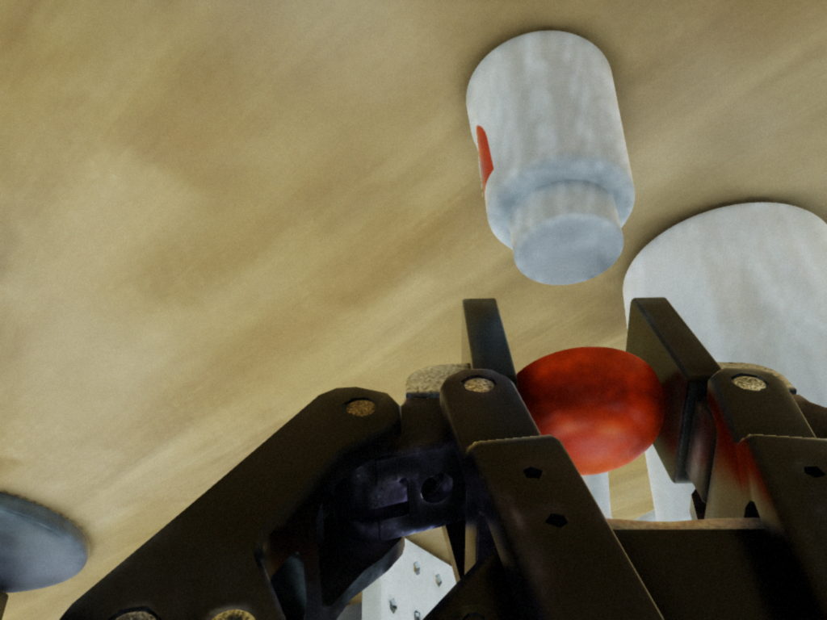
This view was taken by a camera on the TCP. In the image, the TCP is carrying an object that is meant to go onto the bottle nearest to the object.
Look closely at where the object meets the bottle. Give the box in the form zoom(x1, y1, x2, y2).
zoom(407, 120, 827, 540)
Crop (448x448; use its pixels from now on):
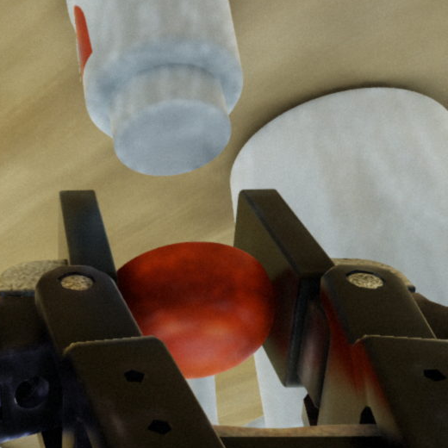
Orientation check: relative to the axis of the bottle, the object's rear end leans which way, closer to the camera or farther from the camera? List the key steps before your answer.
If it were straight, the object would be seen about 61° from end-on
It's seen about 52° from end-on
Its rear end leans 61 - 52 = 9° closer to the camera, so its leading end points farther from the camera
Final answer: Closer
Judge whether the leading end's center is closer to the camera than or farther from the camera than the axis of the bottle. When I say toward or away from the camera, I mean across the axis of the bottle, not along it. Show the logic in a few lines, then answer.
Leading end at (184, 295), bottle at (172, 141)
Gap along the axis ≈ 27.4 mm
Pushed straight on, it lands at (163, 174)
Its miss has a component of 30.7 px farther from the camera
Scale that way ≈ 3.19 px/mm
Offset = 30.7 / 3.19 = 9.6 mm
Final answer: Farther
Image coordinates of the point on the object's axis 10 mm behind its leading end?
(193, 341)
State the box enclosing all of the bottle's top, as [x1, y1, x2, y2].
[113, 102, 232, 177]
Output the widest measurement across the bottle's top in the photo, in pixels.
120
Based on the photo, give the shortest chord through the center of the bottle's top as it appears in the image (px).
74
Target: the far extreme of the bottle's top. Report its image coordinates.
(178, 176)
